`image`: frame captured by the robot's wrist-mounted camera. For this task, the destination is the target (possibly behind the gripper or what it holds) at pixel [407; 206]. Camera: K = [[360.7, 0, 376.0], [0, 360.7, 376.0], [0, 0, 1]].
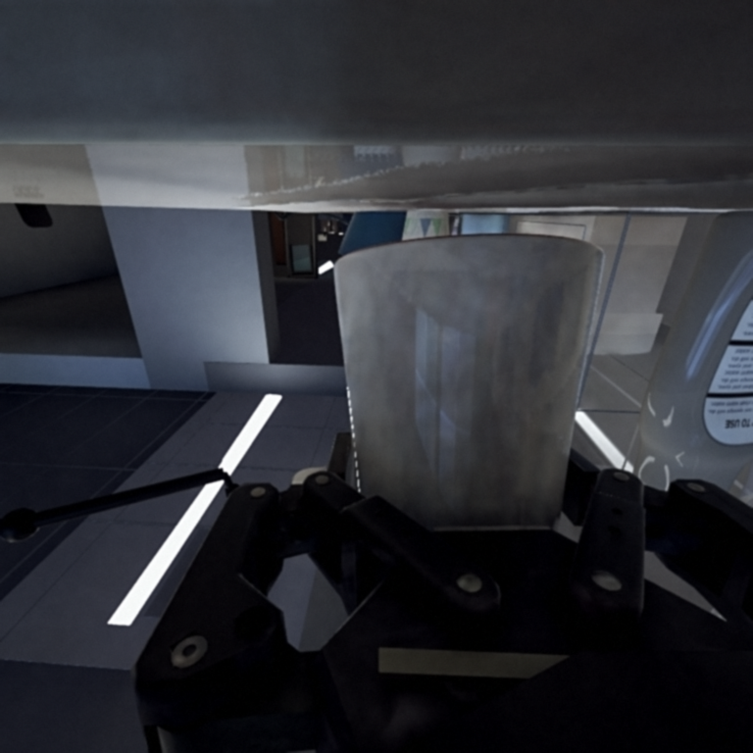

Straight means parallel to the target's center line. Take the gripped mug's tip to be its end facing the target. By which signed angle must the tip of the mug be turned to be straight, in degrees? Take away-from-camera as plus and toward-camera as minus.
-15.5°

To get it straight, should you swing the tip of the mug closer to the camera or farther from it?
closer

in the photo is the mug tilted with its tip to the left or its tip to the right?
left

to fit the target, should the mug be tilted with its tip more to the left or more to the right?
right

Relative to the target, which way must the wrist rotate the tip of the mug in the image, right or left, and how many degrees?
Right, 3.7 degrees

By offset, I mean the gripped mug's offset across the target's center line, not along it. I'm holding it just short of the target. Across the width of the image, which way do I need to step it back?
To the left.

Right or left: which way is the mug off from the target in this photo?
It's off to the right.
